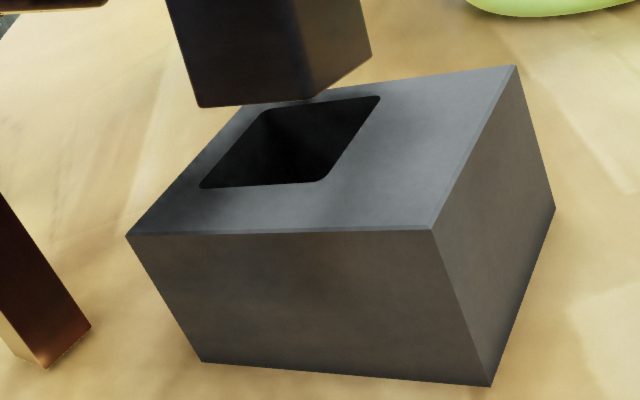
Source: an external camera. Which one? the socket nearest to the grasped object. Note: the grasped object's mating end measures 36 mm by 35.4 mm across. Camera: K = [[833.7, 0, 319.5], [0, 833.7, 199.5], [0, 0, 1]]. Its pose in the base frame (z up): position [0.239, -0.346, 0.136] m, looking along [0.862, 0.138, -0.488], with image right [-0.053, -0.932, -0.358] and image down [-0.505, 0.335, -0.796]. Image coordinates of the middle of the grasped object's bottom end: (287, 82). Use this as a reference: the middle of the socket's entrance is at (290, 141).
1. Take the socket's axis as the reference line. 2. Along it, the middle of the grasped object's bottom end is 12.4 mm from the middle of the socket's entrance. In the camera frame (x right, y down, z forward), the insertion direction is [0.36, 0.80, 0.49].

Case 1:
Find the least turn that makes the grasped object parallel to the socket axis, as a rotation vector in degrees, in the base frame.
[-8, -9, 0]
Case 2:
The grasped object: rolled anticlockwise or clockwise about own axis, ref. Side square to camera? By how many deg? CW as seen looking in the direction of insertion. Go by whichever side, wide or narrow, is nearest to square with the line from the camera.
clockwise, 35°
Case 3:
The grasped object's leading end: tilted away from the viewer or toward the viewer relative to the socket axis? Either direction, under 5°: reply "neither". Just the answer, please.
toward
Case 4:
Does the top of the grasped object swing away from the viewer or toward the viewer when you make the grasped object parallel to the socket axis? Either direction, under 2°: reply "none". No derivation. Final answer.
toward
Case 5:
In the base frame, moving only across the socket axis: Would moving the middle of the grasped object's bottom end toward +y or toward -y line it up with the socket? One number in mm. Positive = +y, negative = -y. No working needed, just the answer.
4.5
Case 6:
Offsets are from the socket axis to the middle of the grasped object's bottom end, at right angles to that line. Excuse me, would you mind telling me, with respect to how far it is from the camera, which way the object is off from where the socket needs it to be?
Too far from the camera
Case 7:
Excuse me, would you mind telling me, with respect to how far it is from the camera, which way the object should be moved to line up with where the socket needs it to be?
Nearer the camera
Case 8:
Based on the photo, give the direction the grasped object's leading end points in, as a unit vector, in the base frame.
[-0.16, 0.14, -0.98]
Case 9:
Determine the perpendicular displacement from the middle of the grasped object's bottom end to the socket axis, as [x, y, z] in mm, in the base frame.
[-7.5, 4.5, 0.0]
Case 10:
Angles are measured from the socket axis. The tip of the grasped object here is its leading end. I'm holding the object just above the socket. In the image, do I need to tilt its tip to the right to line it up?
Yes
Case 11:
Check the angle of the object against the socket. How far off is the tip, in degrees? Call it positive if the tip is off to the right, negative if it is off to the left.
-9°
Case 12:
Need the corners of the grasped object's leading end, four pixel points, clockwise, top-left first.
(194, 110), (267, 68), (377, 56), (312, 100)
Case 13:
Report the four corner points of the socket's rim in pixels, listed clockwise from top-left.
(264, 109), (384, 94), (322, 181), (194, 189)
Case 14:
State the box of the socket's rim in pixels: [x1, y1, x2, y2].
[194, 94, 384, 189]
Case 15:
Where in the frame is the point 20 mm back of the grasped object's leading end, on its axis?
(268, 6)
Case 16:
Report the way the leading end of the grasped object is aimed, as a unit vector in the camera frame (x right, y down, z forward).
[0.23, 0.91, 0.36]
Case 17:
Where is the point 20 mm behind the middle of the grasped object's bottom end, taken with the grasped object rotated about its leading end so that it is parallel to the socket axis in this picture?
(256, 12)
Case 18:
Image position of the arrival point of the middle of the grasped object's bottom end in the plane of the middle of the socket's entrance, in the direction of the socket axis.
(305, 123)
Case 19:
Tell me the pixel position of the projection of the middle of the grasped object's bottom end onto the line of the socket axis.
(271, 100)
